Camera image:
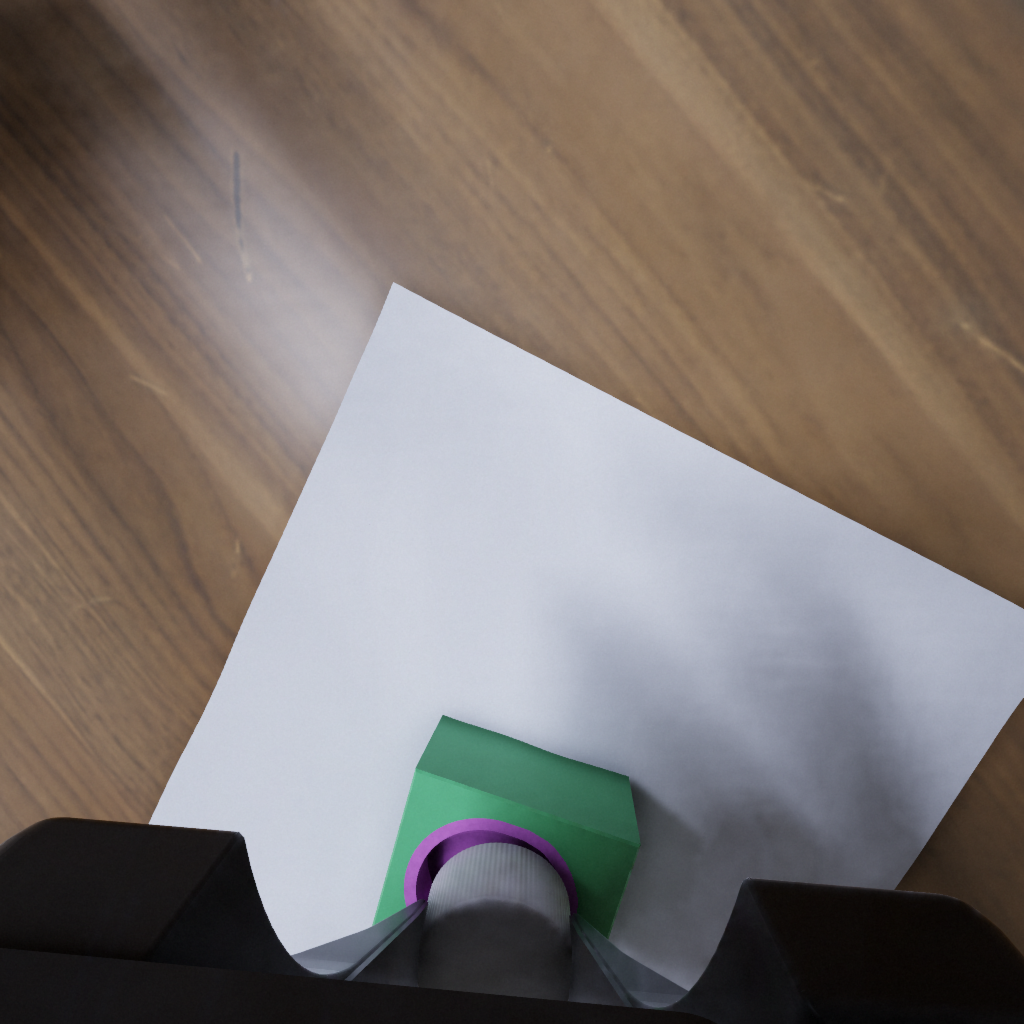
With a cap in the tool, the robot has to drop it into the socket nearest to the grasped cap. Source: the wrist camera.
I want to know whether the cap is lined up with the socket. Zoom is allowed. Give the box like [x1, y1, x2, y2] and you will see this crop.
[390, 700, 690, 1000]
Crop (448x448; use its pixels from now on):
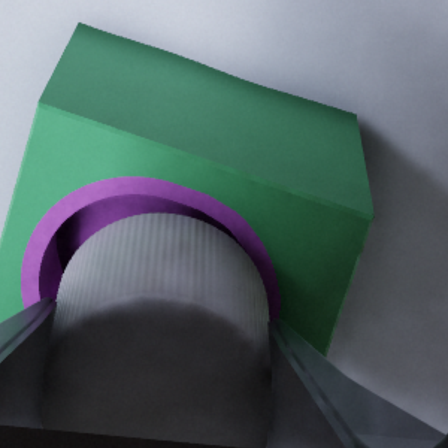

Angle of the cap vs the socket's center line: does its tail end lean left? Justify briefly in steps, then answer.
Leading end at [166, 310]
10 mm back along its center line: [163, 362]
If it were straight, that would be at [158, 361]
The difference has a component of 4.9 px right
At about 6.18 px/mm, that's 4.9 / 6.18 = 0.8 mm
Its tail end leans asin(0.8 / 10) = 5° that way, so its leading end points left
Final answer: No
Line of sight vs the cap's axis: 43°
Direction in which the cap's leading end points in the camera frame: [0.03, -0.11, 0.99]
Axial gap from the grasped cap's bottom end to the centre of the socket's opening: 1.7 mm
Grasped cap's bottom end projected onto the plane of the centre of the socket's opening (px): [168, 302]
